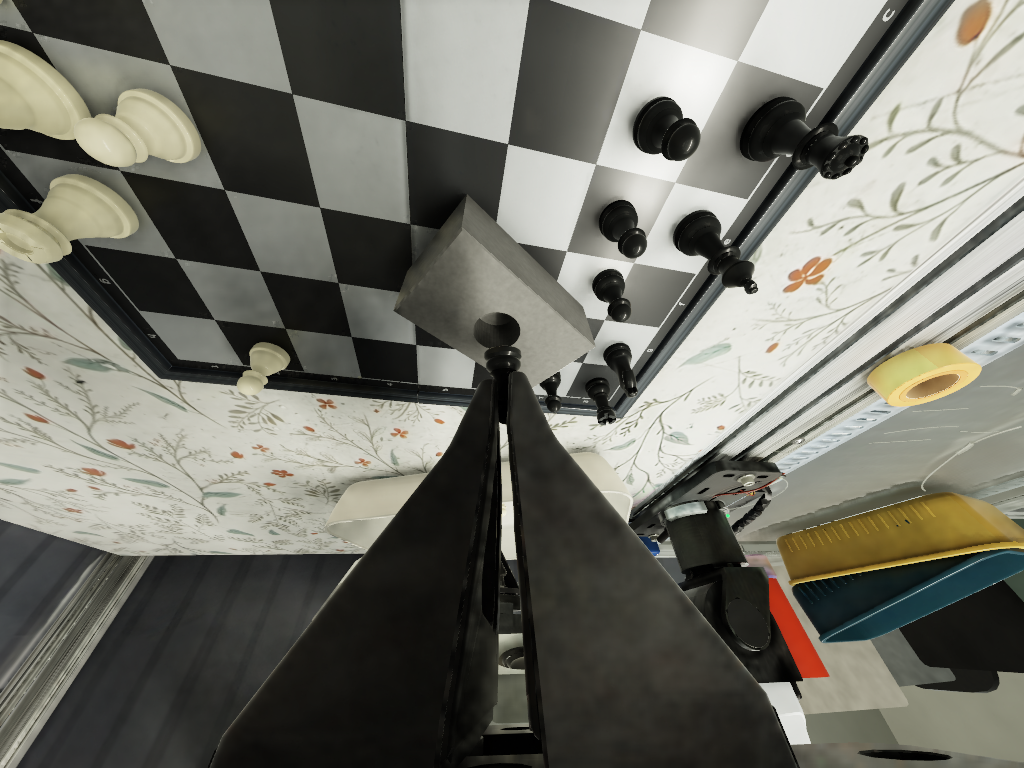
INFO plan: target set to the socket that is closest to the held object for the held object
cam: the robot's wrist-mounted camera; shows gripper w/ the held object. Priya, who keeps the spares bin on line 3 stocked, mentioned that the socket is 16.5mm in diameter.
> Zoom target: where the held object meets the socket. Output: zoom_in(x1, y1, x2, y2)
zoom_in(400, 270, 590, 460)
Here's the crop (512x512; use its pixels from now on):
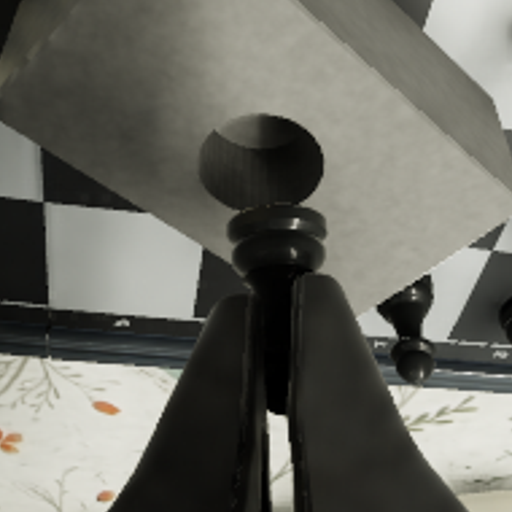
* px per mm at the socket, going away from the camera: 6.0
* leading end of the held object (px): (276, 221)
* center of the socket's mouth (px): (261, 166)
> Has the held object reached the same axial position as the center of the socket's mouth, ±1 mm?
no
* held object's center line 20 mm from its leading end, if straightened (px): (280, 349)
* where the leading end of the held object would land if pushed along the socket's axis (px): (275, 169)
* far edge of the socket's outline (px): (262, 214)
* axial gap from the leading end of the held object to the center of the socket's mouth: 10 mm
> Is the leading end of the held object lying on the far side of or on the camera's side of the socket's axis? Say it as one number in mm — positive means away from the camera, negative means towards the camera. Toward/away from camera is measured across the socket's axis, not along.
0
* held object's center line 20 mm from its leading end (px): (285, 382)
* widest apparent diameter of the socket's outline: 127 px
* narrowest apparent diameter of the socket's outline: 99 px
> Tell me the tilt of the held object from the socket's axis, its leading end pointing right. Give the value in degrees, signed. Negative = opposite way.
-2
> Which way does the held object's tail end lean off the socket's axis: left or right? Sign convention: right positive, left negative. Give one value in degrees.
2
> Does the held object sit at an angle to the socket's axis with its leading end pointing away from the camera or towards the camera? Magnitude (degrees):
towards, 26°
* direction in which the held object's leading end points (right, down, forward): [-0.06, -0.96, 0.26]
